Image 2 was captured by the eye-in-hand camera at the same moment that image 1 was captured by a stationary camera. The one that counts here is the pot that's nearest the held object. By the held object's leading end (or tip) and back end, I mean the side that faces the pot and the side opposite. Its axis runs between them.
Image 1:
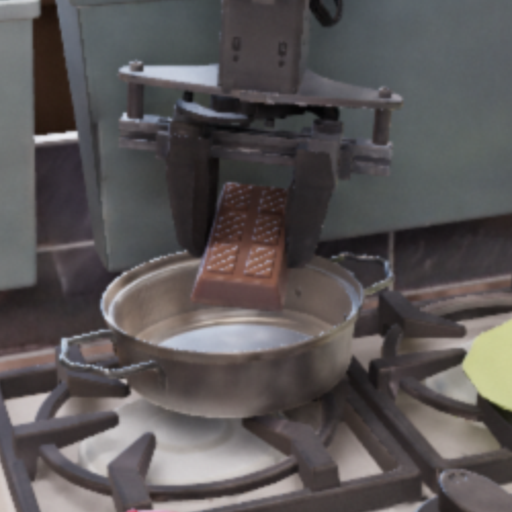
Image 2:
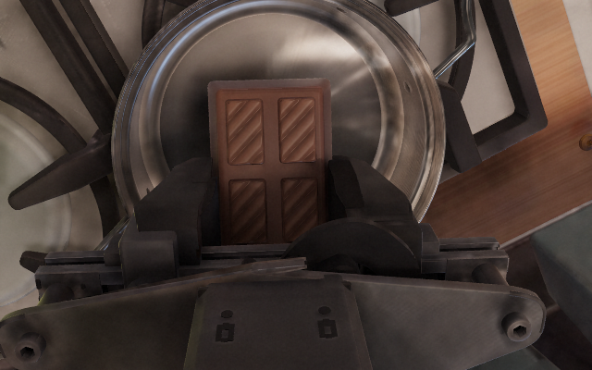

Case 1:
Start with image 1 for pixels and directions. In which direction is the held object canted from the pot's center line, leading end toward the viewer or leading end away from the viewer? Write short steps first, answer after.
Leading end at (248, 254)
10 mm back along its center line: (249, 232)
If it were straight, that would be at (247, 229)
The difference has a component of 2.2 px toward the viewer
At about 0.98 px/mm, that's 2.2 / 0.98 = 2.2 mm
Its back end leans asin(2.2 / 10) = 13° that way, so its leading end points away from the viewer
Answer: away
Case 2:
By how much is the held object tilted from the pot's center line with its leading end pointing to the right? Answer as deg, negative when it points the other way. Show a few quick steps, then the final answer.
Leading end at (248, 254)
10 mm back along its center line: (249, 232)
If it were straight, that would be at (247, 229)
The difference has a component of 1.6 px to the right
At about 2.68 px/mm, that's 1.6 / 2.68 = 0.6 mm
Its back end leans asin(0.6 / 10) = 3° that way, so its leading end points to the left
Answer: -3
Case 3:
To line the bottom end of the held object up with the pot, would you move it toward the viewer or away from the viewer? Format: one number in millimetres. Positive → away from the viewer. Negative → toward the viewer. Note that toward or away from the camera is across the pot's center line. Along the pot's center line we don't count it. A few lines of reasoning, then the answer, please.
Image 1: leading end at (248, 254), pot at (232, 295)
Image 2: leading end at (273, 203), pot at (285, 154)
Let g be the gap along the axis, d the offset away from image 1's camera, and s the offset to the right in image 1
s ≈ 6.5 mm
In image 1 it looks 15.3 mm out along the axis: 0.91 g + 0.41 d = 15.3
In image 2 it looks 11.3 mm out along the axis: 0.31 g + 0.93 d - 0.2 s = 11.3
Solving: g = 12.6 mm, d = 9.3 mm
Answer: -9.3
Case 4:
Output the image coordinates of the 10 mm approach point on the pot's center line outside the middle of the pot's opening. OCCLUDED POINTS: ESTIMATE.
(231, 271)
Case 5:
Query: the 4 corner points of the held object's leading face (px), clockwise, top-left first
(218, 200), (302, 209), (282, 314), (189, 304)
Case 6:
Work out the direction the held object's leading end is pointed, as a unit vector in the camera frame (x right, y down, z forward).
[-0.06, 0.75, 0.65]
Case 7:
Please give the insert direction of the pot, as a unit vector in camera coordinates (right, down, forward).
[0.01, 0.88, 0.47]
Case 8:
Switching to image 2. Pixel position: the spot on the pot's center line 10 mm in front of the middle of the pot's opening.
(289, 164)
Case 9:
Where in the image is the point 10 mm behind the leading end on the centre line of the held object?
(273, 209)
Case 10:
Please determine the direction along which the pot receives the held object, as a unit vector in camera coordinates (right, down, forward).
[-0.14, -0.33, 0.93]
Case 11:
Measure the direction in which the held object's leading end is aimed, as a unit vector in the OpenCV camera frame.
[-0.04, -0.13, 0.99]
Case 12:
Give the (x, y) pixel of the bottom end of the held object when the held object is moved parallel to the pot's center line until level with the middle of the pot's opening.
(268, 188)
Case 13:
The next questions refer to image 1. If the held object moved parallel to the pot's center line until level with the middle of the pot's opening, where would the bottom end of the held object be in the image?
(249, 285)
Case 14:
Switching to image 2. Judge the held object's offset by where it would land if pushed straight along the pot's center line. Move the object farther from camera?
No
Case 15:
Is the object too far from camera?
Yes
